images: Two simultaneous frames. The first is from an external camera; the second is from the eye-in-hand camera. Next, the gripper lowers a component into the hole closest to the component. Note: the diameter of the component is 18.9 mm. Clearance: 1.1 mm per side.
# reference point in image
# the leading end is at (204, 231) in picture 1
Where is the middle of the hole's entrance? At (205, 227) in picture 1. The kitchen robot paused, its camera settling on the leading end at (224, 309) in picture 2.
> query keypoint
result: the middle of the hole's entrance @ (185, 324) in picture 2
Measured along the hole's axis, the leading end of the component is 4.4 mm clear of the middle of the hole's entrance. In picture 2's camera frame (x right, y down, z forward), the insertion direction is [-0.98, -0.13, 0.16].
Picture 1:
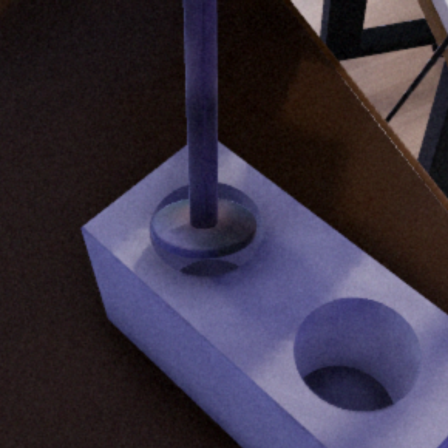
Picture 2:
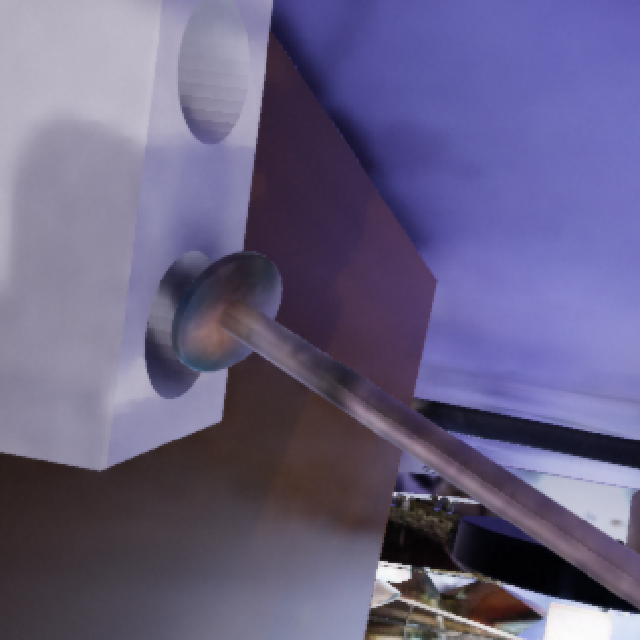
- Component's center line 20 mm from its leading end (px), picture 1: (202, 128)
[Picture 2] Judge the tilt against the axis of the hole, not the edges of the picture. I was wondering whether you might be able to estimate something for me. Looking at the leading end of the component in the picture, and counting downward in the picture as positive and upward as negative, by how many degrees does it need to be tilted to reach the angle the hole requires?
+19°
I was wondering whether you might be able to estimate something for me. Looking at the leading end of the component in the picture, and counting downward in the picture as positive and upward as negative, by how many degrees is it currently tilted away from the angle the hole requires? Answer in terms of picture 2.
-19°
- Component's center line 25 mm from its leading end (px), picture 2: (350, 391)
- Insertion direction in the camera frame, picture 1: [0.08, 0.51, 0.86]
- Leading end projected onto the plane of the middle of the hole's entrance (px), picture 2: (196, 304)
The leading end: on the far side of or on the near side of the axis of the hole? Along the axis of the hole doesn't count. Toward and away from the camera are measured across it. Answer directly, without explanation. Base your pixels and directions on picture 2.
Far side
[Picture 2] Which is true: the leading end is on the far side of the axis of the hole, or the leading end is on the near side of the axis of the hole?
Far side
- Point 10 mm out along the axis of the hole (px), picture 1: (203, 195)
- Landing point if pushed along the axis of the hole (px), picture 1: (205, 244)
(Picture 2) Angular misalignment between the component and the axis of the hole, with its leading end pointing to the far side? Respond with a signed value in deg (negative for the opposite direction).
16
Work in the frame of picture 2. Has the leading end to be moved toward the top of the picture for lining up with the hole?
No
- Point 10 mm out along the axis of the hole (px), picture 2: (250, 335)
